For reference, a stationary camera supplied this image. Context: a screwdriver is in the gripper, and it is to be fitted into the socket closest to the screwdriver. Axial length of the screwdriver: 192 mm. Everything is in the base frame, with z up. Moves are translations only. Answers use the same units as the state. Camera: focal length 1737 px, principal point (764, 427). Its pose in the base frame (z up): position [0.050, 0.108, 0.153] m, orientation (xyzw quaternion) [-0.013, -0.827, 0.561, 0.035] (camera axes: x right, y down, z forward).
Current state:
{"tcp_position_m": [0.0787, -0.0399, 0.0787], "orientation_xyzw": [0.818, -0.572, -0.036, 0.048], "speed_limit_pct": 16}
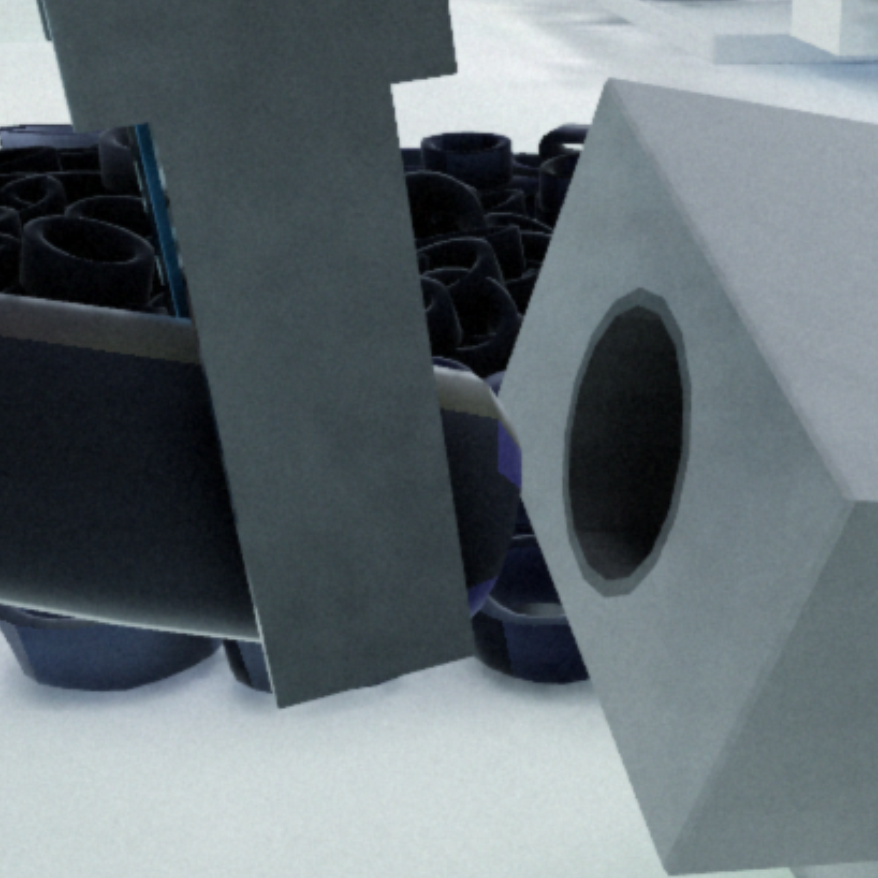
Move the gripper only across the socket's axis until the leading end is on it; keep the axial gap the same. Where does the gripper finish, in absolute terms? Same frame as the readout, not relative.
[0.0850, -0.0563, 0.0811]
